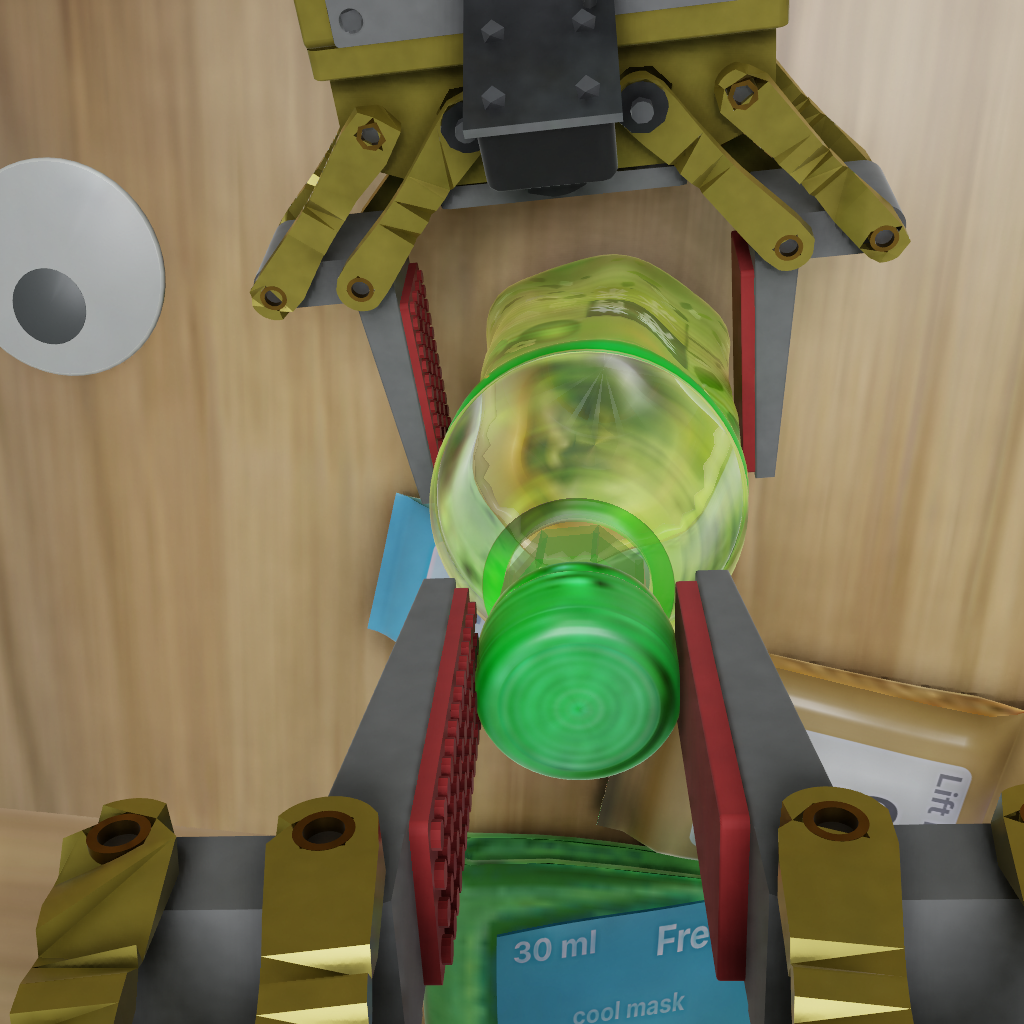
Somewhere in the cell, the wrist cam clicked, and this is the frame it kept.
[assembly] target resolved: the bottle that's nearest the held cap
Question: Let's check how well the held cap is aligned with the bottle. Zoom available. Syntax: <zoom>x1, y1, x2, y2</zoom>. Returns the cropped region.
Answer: <zoom>420, 510, 690, 780</zoom>
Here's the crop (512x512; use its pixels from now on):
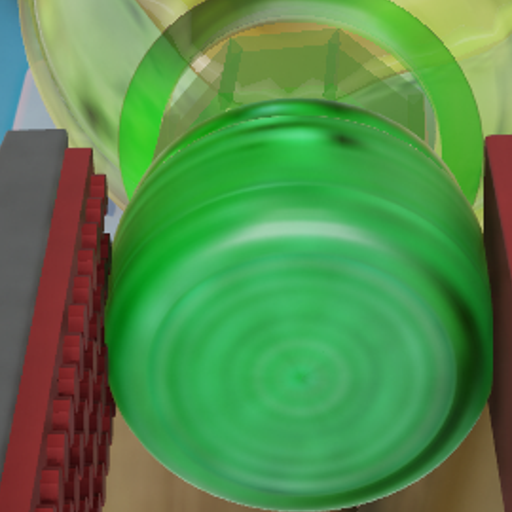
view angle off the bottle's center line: 25°

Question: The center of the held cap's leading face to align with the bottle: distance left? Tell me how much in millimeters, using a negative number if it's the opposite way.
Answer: 1
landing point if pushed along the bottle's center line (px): (299, 219)

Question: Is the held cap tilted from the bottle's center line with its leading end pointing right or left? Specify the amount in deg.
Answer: left, 5°

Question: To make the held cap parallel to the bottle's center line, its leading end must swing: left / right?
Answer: right
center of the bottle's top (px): (291, 217)

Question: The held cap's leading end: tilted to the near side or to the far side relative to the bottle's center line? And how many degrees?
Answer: near side, 10°

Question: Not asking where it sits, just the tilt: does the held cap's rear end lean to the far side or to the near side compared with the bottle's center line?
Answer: far side
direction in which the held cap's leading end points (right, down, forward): [0.03, -0.49, 0.87]
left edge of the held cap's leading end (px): (123, 231)

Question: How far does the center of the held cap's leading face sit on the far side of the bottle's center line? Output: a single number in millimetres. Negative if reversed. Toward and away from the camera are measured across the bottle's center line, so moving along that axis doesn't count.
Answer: 0

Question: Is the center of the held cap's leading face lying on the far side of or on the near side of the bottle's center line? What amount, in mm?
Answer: 0 mm
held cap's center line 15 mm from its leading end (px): (300, 359)
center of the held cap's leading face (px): (297, 243)
